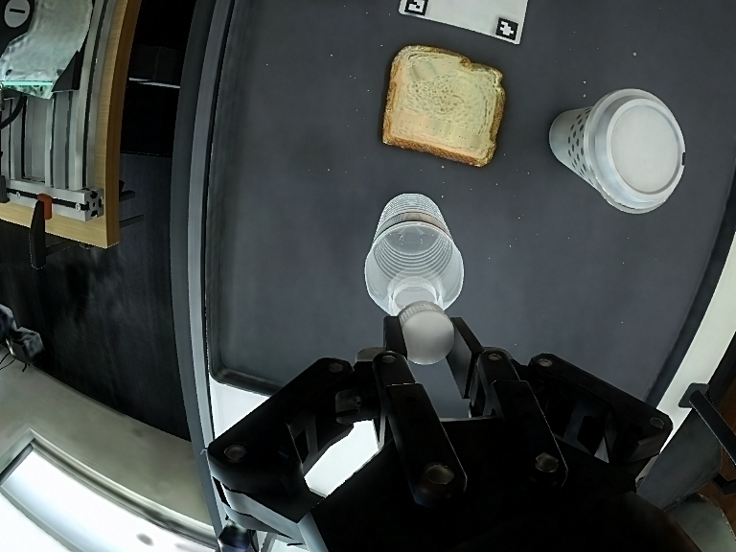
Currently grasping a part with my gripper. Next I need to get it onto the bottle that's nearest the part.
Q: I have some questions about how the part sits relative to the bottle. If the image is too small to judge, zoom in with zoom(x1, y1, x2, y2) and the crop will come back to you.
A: zoom(380, 270, 490, 380)
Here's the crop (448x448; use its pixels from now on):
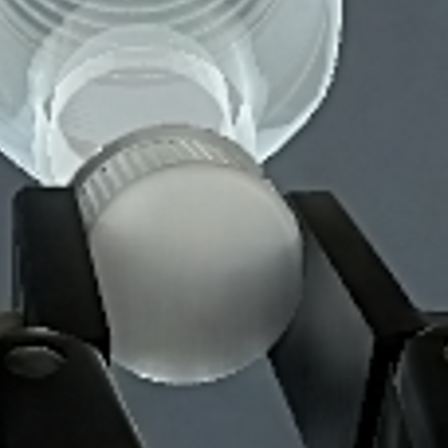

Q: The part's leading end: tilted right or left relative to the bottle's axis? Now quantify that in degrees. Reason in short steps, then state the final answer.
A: Leading end at [166, 235]
10 mm back along its center line: [182, 260]
If it were straight, that would be at [168, 279]
The difference has a component of 15.0 px right
At about 9.05 px/mm, that's 15.0 / 9.05 = 1.7 mm
Its tail end leans asin(1.7 / 10) = 10° that way, so its leading end points left
So: left, 10 degrees

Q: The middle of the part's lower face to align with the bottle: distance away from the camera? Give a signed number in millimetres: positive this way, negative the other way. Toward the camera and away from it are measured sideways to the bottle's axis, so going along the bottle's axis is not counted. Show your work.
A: Leading end at [166, 235], bottle at [141, 150]
Gap along the axis ≈ 6.2 mm
Pushed straight on, it lands at [165, 210]
Its miss has a component of 60.8 px away from the camera
Scale that way ≈ 7.4 px/mm
Offset = 60.8 / 7.4 = 8.2 mm
So: -8.2

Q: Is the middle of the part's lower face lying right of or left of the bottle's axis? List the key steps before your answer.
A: Leading end at [166, 235], bottle at [141, 150]
Gap along the axis ≈ 6.2 mm
Pushed straight on, it lands at [165, 210]
Its miss has a component of 23.4 px right
Scale that way ≈ 8.39 px/mm
Offset = 23.4 / 8.39 = 2.8 mm
So: right

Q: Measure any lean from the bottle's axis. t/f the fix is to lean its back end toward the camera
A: false

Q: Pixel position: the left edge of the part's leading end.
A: [50, 244]

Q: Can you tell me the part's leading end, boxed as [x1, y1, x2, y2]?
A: [50, 122, 279, 344]

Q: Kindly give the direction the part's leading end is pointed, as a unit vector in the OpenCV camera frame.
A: [-0.04, -0.14, 0.99]

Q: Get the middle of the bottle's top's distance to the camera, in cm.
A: 17.6 cm

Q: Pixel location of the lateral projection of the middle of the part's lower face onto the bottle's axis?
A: [141, 174]

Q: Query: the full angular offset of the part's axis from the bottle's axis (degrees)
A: 16 degrees
